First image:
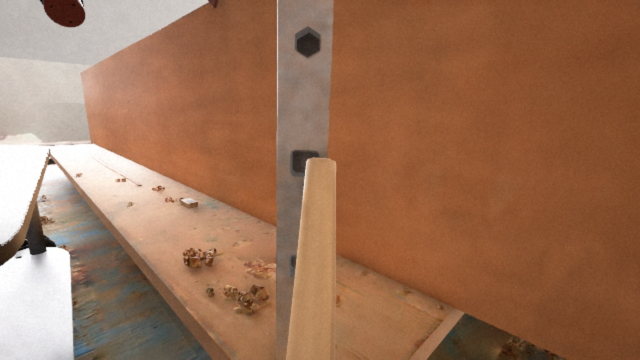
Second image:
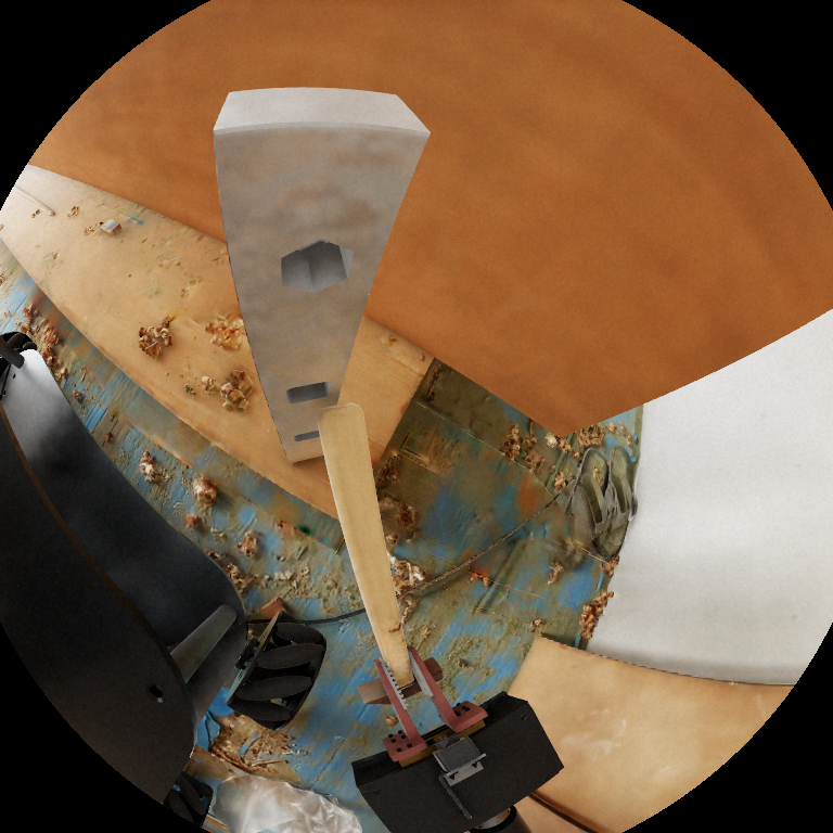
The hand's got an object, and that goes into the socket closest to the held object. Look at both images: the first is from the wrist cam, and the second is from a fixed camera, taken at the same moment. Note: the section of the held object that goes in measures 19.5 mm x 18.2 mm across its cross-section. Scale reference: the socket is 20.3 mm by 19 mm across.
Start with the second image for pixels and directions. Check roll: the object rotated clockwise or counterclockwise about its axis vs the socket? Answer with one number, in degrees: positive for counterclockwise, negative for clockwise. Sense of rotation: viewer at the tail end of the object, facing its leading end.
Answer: -3

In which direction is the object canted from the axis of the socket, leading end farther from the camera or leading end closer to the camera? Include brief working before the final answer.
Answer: If it were straight, the object would be seen about 73° from end-on
It's seen about 100° from end-on
Its tail end leans 100 - 73 = 27° farther from the camera, so its leading end points closer to the camera
So: Closer

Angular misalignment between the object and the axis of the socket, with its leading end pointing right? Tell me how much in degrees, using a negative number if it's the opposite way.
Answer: 3

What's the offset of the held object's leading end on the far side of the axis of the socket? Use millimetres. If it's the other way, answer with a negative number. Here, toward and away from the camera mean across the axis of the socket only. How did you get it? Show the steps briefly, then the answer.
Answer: Leading end at x=337, y=407, socket at x=308, y=393
Gap along the axis ≈ 9.2 mm
Pushed straight in, it lands at x=333, y=388
Its miss has a component of 1.4 px farther from the camera
Scale that way ≈ 0.79 px/mm
Offset = 1.4 / 0.79 = 1.8 mm
So: 1.8
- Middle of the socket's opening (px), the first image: x=304, y=163
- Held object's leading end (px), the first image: x=320, y=167
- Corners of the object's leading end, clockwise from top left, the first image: x=308, y=156, x=335, y=158, x=332, y=177, x=306, y=175
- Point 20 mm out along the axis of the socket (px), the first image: x=302, y=169
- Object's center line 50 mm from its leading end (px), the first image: x=317, y=223
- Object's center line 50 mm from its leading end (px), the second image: x=356, y=505
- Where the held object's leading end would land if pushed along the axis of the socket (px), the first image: x=320, y=164
